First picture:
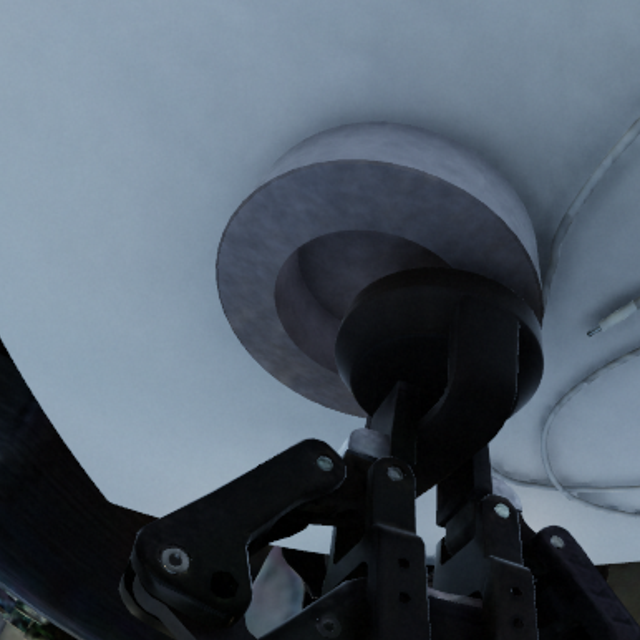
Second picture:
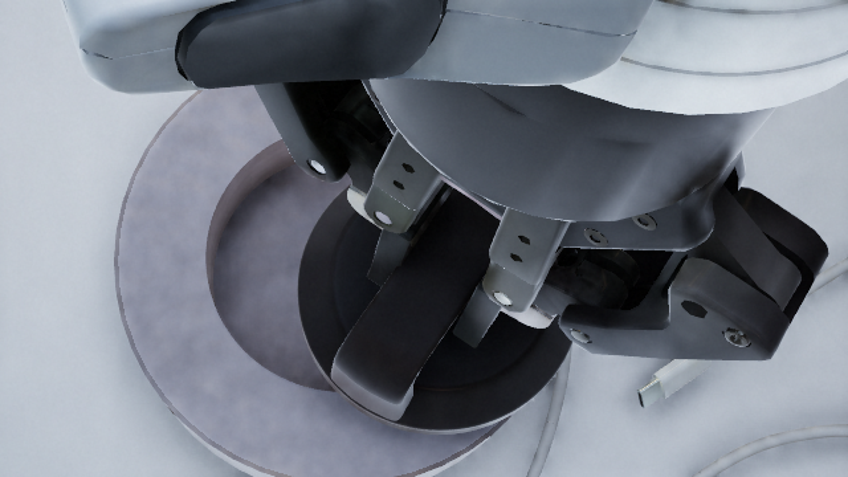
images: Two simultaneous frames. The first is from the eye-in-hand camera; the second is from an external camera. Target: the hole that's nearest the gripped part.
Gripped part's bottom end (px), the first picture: (441, 345)
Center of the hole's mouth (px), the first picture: (372, 315)
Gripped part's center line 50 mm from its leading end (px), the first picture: (426, 452)
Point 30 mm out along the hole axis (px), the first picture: (356, 371)
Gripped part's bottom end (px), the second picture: (438, 297)
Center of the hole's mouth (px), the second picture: (346, 254)
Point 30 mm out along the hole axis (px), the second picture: (348, 229)
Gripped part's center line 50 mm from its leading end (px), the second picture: (451, 260)
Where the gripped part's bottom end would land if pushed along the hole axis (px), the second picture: (437, 299)
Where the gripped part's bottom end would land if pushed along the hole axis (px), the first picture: (441, 340)

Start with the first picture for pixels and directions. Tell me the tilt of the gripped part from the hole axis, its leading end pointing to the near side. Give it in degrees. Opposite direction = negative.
1

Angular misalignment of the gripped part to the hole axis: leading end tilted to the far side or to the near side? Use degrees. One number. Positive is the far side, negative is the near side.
-1

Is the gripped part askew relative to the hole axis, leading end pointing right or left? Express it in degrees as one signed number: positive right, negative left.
0

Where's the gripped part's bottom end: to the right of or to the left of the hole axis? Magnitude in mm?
Right, 27.9 mm

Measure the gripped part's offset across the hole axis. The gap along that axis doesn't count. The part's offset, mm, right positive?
27.9 mm

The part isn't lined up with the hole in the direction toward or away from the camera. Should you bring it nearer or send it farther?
Nearer

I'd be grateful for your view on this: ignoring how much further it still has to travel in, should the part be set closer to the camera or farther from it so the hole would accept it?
closer

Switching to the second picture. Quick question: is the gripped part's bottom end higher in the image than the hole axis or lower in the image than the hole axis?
Lower

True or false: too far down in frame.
True
